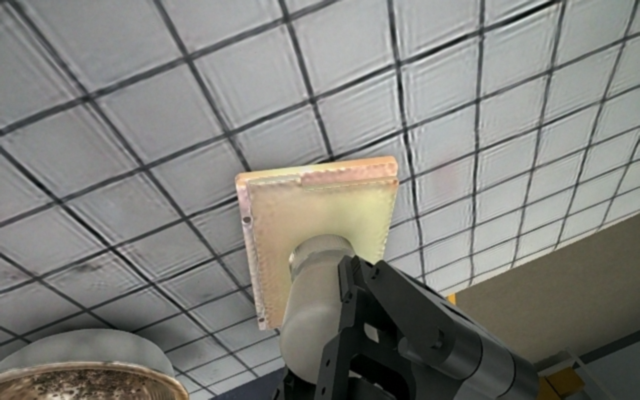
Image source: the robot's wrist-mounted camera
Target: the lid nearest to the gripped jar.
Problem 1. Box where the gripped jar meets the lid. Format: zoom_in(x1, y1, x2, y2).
zoom_in(230, 210, 410, 390)
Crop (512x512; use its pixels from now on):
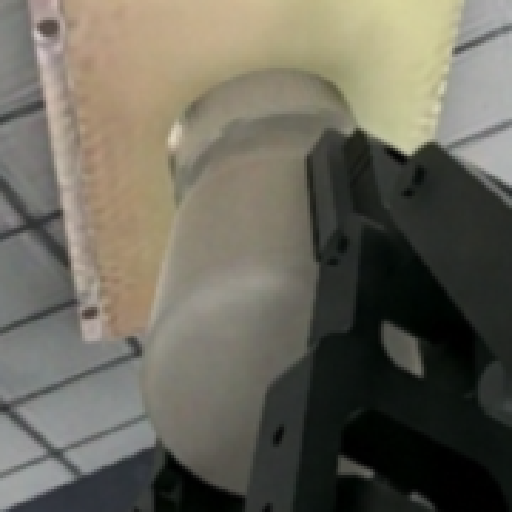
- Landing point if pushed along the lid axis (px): (271, 178)
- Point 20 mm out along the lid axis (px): (296, 249)

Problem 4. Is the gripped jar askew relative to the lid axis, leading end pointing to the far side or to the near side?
Far side
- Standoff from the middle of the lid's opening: 10.8 mm
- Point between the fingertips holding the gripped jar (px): (289, 272)
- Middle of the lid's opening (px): (273, 178)
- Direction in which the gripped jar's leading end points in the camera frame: [0.04, -0.28, 0.96]
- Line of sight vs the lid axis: 52°
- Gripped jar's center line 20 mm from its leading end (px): (282, 269)
